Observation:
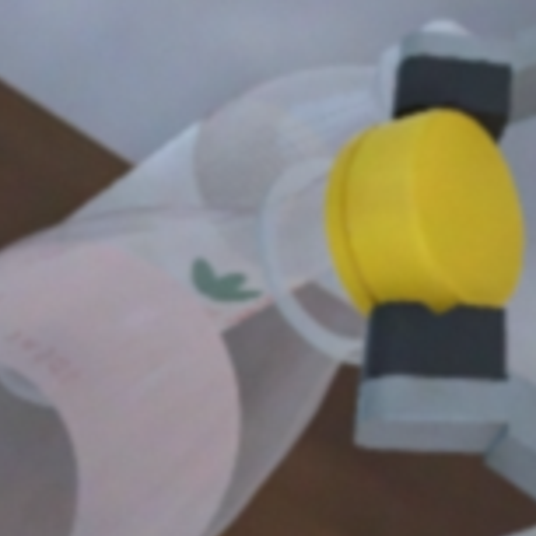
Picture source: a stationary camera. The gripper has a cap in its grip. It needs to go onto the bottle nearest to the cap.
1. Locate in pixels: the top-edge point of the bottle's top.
(302, 158)

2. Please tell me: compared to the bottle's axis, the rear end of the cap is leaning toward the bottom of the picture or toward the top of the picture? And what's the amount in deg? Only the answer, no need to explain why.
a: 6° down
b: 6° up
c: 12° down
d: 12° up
c

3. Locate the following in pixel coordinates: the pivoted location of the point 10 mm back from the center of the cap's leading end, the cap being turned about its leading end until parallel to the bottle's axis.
(444, 200)

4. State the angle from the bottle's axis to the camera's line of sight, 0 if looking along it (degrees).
51°

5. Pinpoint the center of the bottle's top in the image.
(353, 252)

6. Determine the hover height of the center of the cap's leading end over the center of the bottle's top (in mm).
8.8 mm

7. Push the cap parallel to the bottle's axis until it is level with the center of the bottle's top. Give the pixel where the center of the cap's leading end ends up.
(354, 252)

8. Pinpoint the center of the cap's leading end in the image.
(395, 229)
